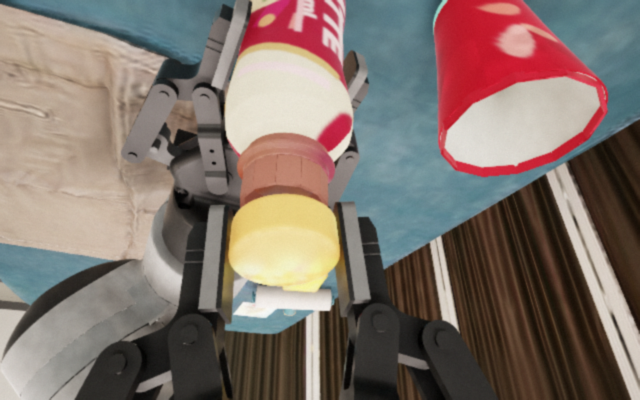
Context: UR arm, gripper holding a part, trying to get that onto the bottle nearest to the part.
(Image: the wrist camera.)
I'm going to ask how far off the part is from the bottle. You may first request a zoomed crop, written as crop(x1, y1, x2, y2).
crop(210, 130, 390, 310)
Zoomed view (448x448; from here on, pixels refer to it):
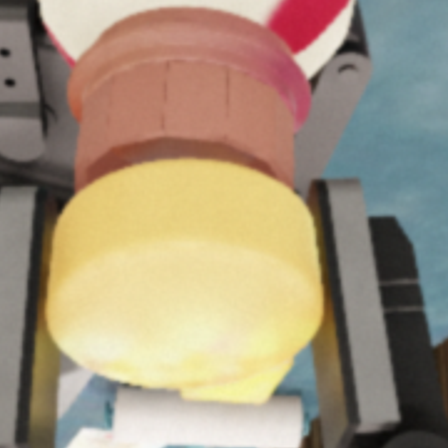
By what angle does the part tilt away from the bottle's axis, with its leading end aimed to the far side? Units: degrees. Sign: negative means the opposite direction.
10
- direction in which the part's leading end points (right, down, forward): [-0.08, -0.77, 0.64]
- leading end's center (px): (188, 233)
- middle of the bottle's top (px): (183, 193)
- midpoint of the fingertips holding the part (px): (185, 243)
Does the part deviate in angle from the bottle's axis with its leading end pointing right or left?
left
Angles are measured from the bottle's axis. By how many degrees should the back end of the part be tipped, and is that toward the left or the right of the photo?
5°, toward the left.
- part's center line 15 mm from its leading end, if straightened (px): (181, 327)
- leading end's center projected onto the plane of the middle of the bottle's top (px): (190, 203)
